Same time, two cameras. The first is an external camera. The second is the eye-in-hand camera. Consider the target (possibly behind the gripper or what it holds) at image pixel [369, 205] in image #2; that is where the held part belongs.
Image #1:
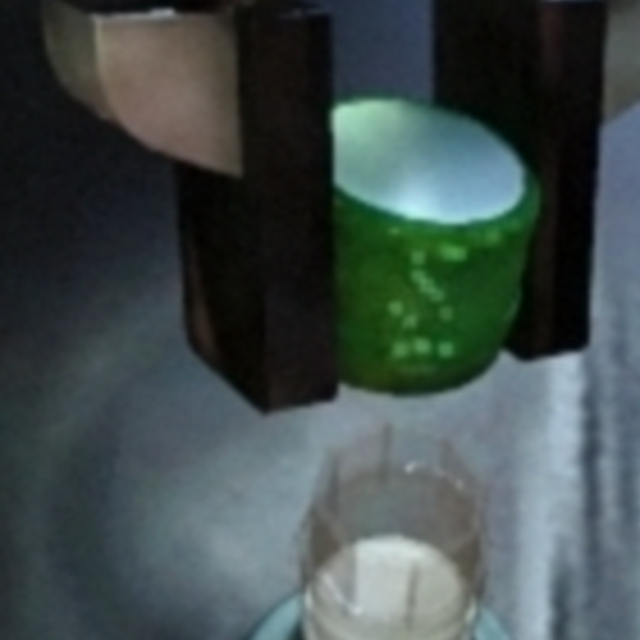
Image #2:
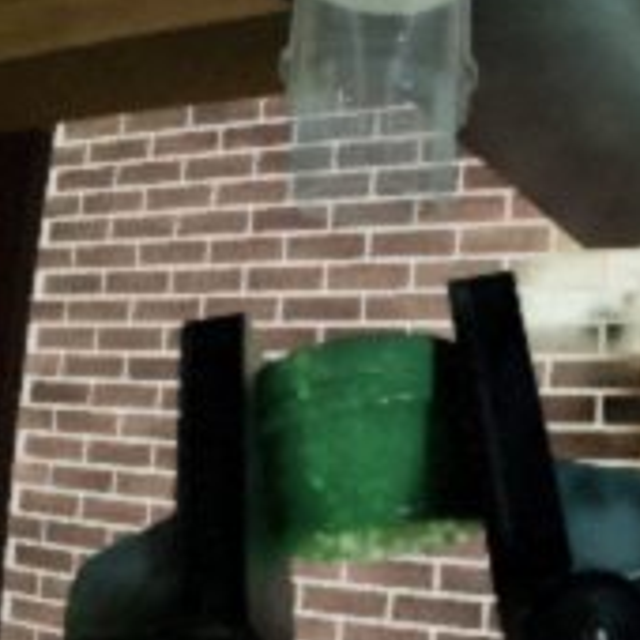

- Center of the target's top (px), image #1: (401, 491)
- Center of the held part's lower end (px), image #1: (385, 318)
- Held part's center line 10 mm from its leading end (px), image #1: (401, 241)
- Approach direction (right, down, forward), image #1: [-0.16, 0.52, 0.84]
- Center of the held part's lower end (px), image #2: (359, 372)
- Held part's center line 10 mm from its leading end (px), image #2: (371, 457)
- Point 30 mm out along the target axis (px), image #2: (355, 448)
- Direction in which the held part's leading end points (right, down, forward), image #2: [-0.14, -0.90, 0.41]
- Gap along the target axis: 21.8 mm
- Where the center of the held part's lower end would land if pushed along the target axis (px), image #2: (370, 186)
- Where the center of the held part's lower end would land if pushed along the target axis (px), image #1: (377, 431)
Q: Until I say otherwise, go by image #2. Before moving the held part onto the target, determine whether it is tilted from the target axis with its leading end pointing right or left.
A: Left
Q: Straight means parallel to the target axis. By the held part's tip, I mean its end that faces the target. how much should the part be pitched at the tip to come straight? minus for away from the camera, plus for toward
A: +12°
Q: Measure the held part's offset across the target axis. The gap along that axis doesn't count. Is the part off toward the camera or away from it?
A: toward
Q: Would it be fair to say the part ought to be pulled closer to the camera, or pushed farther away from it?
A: pushed
